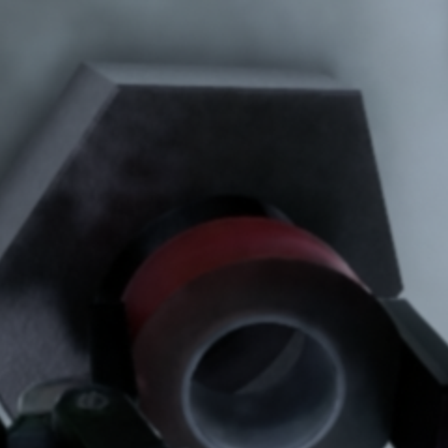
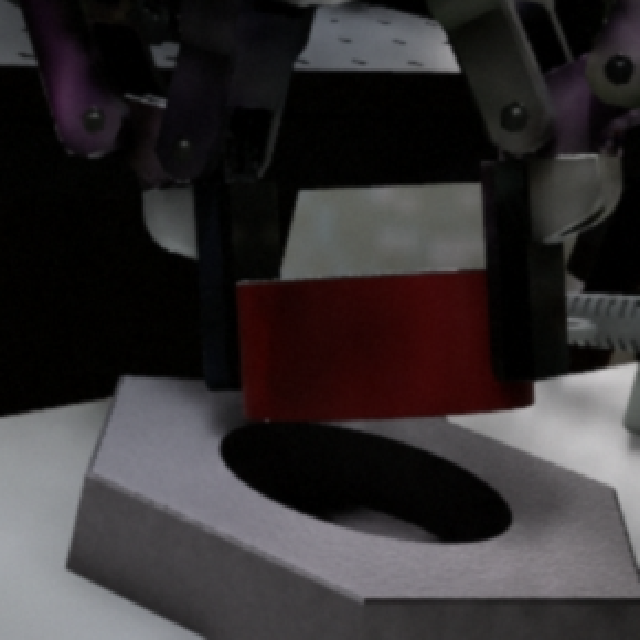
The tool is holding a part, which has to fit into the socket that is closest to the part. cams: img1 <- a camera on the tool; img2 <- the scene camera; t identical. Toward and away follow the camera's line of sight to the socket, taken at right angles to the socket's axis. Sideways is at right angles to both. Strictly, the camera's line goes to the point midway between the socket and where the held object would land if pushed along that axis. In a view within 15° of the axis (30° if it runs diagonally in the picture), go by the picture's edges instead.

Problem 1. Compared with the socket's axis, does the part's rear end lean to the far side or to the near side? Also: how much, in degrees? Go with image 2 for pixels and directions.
far side, 14°

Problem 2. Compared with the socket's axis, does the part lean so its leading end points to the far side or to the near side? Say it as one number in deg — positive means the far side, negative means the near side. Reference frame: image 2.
-14

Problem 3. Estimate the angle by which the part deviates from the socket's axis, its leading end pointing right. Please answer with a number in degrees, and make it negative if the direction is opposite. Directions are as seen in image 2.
17

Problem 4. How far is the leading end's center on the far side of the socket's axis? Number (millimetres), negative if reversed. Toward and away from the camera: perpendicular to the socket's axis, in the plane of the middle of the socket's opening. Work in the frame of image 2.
0.4
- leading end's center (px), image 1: (240, 334)
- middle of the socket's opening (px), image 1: (205, 308)
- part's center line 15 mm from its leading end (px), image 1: (254, 367)
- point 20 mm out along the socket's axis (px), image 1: (253, 354)
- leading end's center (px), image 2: (388, 411)
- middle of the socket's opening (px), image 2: (365, 479)
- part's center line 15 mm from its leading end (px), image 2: (383, 328)
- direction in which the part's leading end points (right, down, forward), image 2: [0.06, 1.00, -0.01]
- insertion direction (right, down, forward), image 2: [-0.19, 0.94, 0.28]
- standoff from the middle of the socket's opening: 13.4 mm
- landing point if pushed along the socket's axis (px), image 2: (371, 480)
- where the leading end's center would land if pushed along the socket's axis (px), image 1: (209, 304)

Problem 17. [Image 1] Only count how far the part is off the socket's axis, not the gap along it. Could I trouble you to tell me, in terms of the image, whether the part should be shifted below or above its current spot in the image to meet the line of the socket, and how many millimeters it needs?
Below, 1.1 mm

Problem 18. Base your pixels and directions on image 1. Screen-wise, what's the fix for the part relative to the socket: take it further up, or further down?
Take it further down on the screen.
